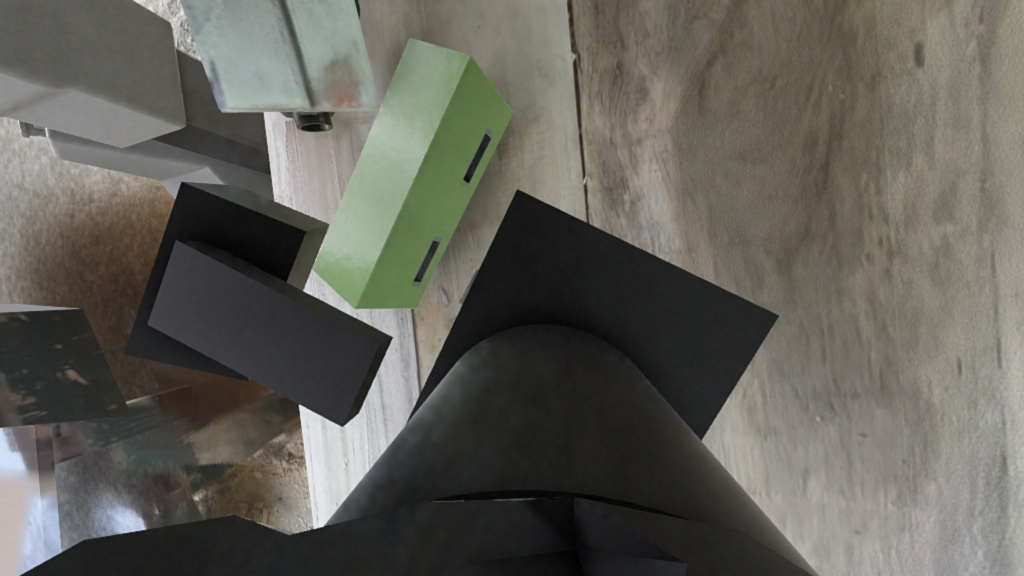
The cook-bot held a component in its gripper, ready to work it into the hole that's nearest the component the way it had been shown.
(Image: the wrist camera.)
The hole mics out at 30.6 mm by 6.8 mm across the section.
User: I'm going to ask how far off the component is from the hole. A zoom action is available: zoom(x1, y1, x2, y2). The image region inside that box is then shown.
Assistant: zoom(380, 200, 500, 320)
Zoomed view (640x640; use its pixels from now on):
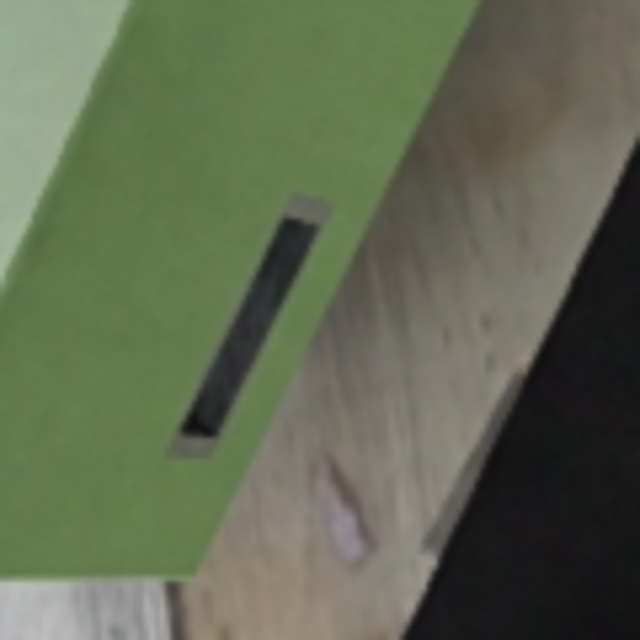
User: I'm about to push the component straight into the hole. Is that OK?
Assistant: No. Move the component 3.0 mm down in the image and 6.2 mm towards the camera. Then slide it straight in.
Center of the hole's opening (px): (249, 329)
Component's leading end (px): (474, 457)
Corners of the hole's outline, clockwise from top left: (284, 215), (320, 225), (216, 438), (178, 434)
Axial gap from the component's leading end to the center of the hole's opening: 33.1 mm
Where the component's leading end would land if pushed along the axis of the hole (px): (289, 328)
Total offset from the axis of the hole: 6.9 mm
